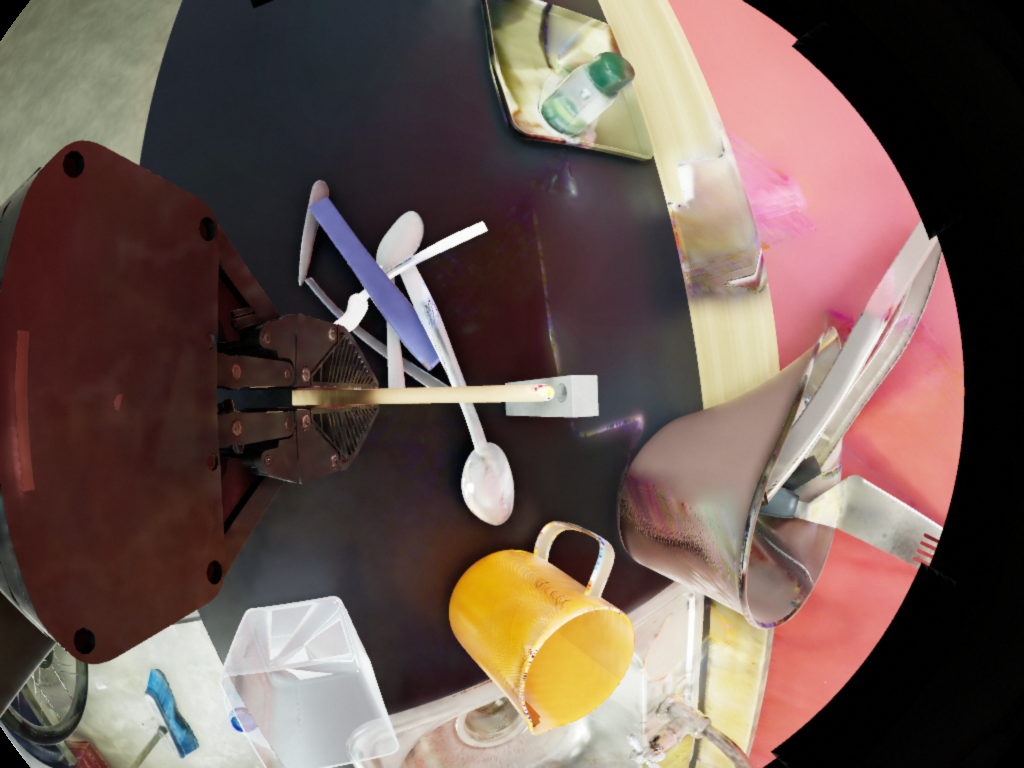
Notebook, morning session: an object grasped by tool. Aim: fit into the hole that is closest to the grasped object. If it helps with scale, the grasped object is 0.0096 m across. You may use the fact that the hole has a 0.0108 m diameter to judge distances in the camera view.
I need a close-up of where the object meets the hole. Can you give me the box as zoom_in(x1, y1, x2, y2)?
zoom_in(490, 360, 590, 460)
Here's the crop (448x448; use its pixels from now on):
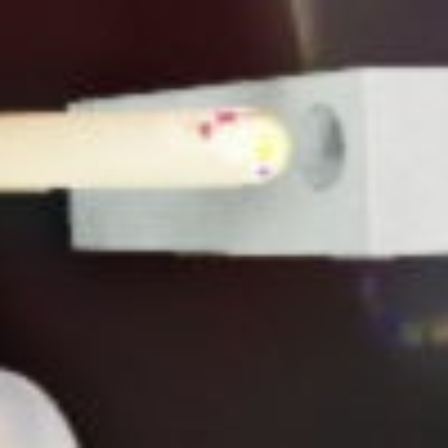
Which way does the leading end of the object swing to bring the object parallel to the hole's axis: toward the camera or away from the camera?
Away
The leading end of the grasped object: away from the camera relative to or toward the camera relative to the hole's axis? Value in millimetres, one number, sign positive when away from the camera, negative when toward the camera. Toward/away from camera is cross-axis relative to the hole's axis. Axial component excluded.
+7.5
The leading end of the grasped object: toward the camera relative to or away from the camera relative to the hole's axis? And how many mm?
Away, 7.5 mm
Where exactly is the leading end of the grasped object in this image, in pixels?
(284, 145)
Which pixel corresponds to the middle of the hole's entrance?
(319, 147)
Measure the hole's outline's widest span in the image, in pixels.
87 px
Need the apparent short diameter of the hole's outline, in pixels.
50 px
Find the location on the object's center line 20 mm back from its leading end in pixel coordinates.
(139, 149)
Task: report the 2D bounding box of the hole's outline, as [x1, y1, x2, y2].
[295, 103, 345, 190]
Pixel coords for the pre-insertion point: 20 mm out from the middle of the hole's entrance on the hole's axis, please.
(176, 150)
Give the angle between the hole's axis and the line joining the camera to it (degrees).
56°
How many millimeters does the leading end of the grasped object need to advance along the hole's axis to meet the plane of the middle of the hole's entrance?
0.2 mm
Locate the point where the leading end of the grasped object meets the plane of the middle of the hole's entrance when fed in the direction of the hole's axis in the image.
(285, 145)
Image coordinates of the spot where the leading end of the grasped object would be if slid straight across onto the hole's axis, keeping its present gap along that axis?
(318, 147)
